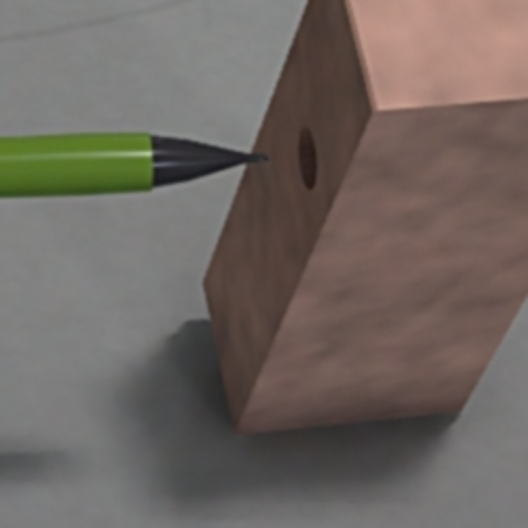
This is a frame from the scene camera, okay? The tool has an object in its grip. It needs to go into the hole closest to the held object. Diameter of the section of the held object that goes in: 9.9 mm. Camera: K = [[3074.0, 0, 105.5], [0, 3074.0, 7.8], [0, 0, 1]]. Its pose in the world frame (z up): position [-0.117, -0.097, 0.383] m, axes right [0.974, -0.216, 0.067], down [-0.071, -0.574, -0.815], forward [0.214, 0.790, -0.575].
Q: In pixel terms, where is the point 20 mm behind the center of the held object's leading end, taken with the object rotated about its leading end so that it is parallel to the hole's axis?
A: x=146, y=167
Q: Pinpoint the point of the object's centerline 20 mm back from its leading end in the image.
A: x=143, y=162
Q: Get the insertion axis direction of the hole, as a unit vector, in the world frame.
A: [1.00, 0.00, 0.00]
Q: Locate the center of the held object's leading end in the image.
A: x=268, y=157
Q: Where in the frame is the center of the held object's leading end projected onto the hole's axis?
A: x=256, y=162
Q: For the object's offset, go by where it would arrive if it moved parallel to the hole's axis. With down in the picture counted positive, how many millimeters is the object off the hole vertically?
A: -0.7 mm
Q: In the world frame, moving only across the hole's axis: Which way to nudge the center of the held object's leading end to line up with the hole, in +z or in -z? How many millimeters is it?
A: 5.1 mm -z
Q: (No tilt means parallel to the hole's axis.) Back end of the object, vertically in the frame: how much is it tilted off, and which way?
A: 3°, up
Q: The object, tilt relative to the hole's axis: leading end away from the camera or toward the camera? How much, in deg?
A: 7° toward
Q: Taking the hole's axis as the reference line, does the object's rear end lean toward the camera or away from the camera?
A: Away
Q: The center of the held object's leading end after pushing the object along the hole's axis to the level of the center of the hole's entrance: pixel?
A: x=319, y=152
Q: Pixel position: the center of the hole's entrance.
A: x=307, y=158
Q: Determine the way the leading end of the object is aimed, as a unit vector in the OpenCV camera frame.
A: [1.00, -0.04, 0.09]
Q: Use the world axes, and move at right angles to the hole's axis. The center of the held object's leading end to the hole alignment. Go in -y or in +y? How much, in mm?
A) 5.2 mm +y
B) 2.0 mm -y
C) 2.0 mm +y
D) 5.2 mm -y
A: A
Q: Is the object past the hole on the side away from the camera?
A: No
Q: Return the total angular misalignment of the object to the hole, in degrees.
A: 8
